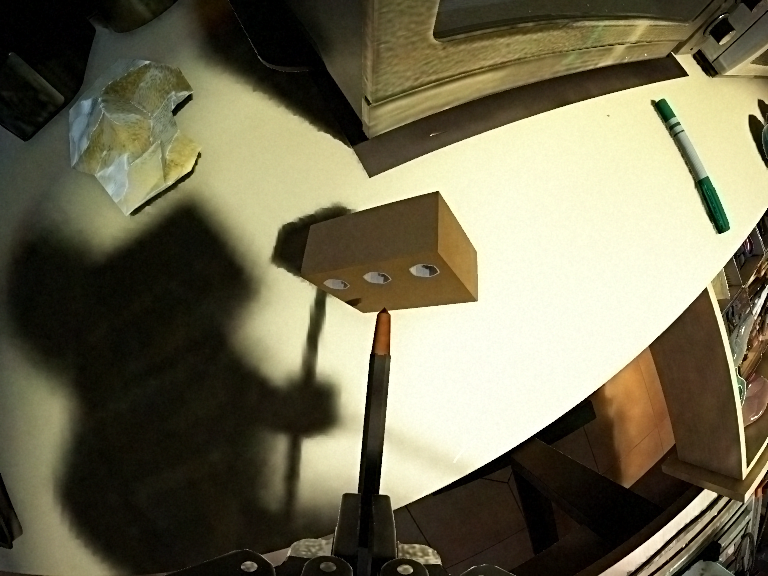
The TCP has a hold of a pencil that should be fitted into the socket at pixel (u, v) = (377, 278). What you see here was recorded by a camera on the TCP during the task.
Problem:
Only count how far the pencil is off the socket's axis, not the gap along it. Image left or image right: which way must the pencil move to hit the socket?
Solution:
Image left

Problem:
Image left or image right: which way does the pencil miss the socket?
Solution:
Image right
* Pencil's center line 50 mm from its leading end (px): (373, 440)
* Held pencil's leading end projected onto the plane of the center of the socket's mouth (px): (386, 285)

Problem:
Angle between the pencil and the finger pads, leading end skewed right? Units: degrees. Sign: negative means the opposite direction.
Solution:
1
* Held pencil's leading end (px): (384, 307)

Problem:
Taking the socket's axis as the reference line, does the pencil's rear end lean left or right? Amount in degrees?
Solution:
0°

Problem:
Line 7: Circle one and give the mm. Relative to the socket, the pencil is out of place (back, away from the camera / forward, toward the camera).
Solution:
Back, away from the camera, 5.7 mm
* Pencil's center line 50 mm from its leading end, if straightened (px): (372, 442)

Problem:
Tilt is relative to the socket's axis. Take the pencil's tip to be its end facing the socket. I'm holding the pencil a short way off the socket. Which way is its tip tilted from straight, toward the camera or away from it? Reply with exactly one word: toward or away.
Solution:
toward

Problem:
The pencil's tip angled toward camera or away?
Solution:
toward
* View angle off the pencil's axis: 76°
